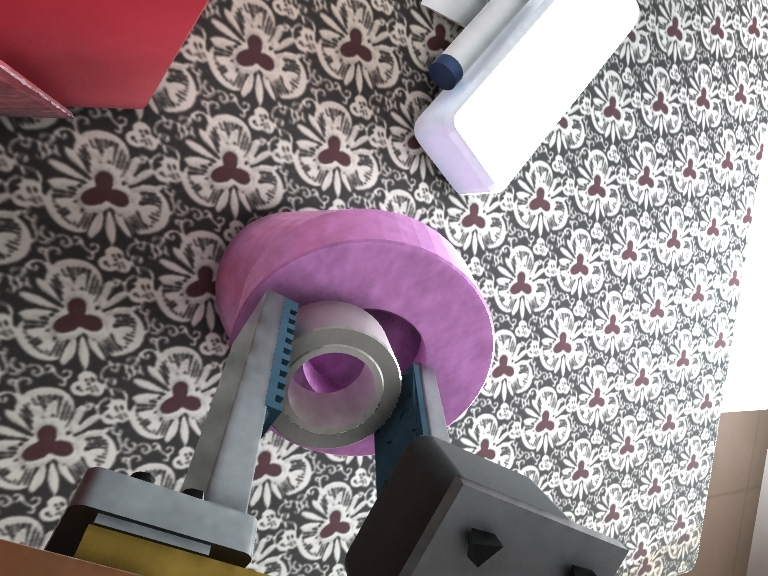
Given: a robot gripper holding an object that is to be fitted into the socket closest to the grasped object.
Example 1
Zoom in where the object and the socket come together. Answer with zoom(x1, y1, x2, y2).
zoom(120, 180, 490, 550)
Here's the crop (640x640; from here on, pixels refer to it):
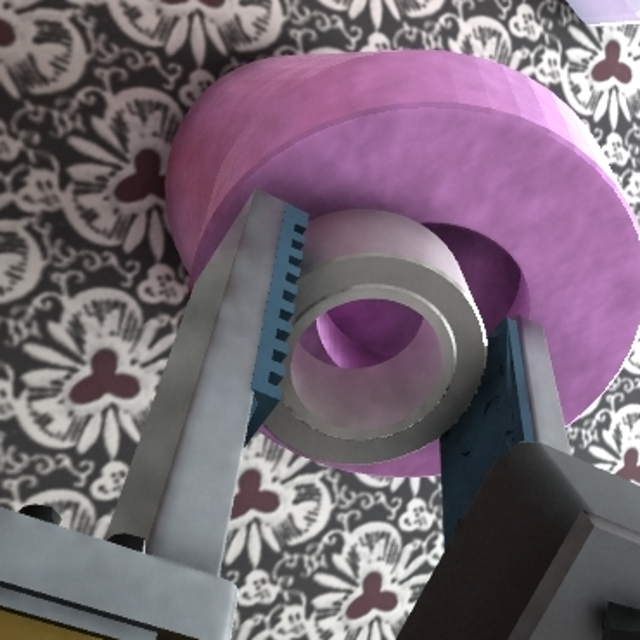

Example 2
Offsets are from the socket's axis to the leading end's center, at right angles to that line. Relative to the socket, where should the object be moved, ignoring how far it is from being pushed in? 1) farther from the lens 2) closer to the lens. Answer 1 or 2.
1

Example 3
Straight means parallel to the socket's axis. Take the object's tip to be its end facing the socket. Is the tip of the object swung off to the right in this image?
No.

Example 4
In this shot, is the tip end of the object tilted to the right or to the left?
It's tilted to the left.

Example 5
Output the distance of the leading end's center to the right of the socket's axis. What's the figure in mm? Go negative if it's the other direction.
-12

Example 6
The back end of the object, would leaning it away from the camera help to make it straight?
Yes

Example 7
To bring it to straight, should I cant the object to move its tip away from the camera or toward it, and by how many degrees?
Tip toward the camera, 8°

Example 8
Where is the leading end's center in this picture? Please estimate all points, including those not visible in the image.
[358, 309]

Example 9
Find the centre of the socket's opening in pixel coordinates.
[424, 314]

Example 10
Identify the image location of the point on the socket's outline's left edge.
[316, 321]

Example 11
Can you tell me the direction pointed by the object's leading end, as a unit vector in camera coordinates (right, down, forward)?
[-0.18, -0.36, 0.92]

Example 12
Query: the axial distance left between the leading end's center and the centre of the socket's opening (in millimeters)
4

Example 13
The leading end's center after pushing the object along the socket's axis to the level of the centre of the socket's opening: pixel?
[357, 296]

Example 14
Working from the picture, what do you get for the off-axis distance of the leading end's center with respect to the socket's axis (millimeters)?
13
